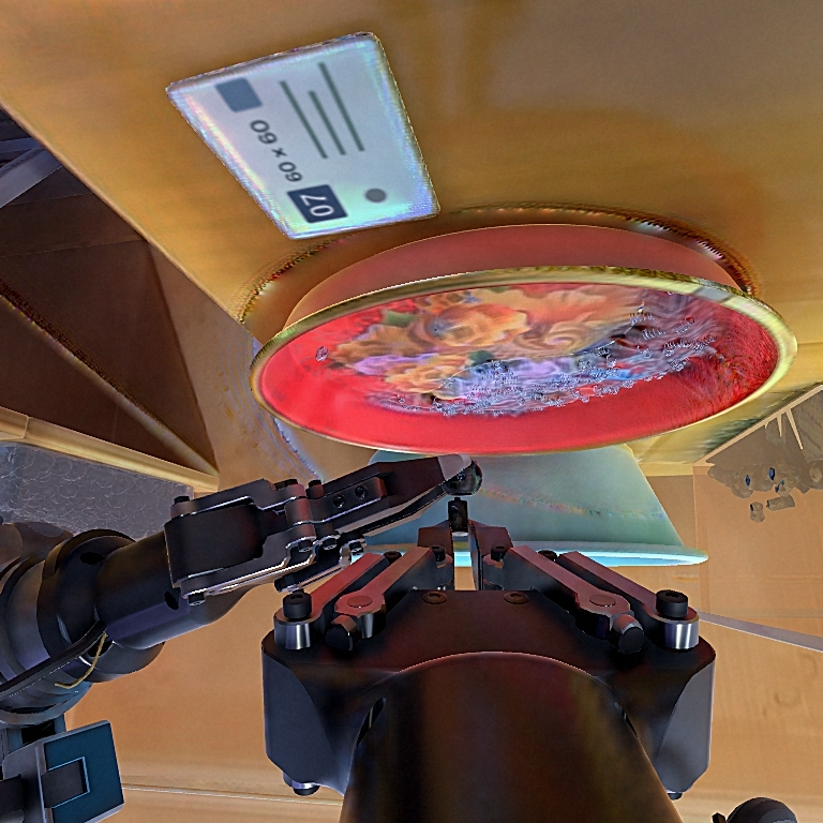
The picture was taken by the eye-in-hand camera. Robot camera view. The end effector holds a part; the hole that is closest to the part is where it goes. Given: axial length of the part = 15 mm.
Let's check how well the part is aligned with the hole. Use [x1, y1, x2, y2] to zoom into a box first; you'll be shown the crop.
[410, 460, 520, 570]
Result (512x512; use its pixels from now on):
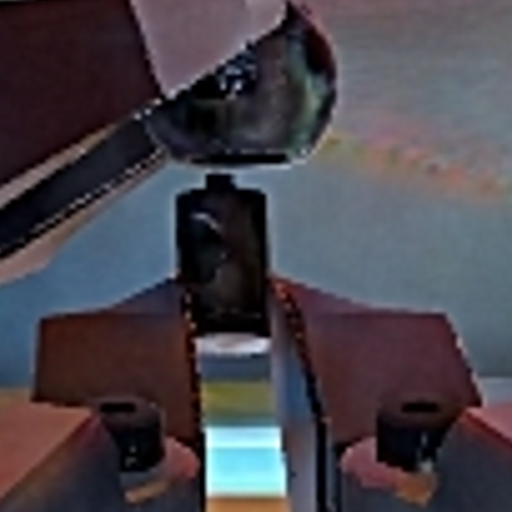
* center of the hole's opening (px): (239, 160)
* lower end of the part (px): (219, 175)
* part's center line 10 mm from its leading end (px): (224, 285)
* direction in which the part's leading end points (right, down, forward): [0.00, -0.92, 0.40]
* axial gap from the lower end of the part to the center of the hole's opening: 1.0 mm
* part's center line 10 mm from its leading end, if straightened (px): (222, 287)
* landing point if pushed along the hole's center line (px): (219, 163)
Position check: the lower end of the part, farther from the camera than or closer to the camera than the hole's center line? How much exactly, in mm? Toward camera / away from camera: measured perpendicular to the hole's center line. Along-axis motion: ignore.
Can't tell exactly from this view: probably between 1.0 mm closer and 12.0 mm farther. I'd look again from closer, or from another side.
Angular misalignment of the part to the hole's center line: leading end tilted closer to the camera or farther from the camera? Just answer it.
farther
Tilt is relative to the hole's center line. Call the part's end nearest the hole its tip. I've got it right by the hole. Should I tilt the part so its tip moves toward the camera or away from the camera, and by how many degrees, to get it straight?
Tip toward the camera, 6.8°
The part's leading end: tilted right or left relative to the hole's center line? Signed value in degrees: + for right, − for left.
-0.6
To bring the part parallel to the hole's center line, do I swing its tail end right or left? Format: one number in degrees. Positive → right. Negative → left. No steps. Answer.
-0.6
